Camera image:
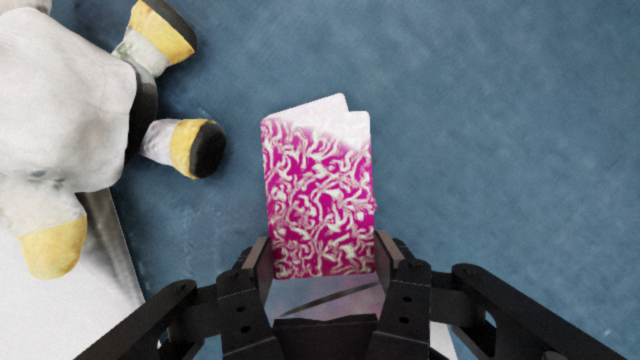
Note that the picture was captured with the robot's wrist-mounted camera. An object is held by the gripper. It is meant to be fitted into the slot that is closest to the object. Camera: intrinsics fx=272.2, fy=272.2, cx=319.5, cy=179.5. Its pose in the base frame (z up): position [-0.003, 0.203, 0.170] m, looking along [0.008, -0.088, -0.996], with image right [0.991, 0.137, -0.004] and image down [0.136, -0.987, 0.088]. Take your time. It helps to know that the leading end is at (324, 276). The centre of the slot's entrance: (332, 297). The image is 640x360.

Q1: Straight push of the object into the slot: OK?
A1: Not yet. Tilt the object's rear end 15.3° left, pivoting on its leading end. Then push it straight in.

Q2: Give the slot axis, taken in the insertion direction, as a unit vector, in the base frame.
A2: [0.45, -0.89, 0.00]

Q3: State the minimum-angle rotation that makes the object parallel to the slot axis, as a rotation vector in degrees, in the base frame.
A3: [0, 0, 15]

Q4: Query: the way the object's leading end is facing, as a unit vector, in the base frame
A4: [0.20, -0.98, 0.01]

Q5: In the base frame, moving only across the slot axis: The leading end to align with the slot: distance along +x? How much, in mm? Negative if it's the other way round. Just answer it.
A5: 0.3
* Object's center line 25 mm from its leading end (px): (321, 231)
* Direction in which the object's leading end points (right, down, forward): [0.06, 0.99, 0.08]

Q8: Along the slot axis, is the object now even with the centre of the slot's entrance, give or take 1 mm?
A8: No
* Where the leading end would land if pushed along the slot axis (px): (331, 296)
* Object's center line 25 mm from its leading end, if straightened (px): (309, 234)
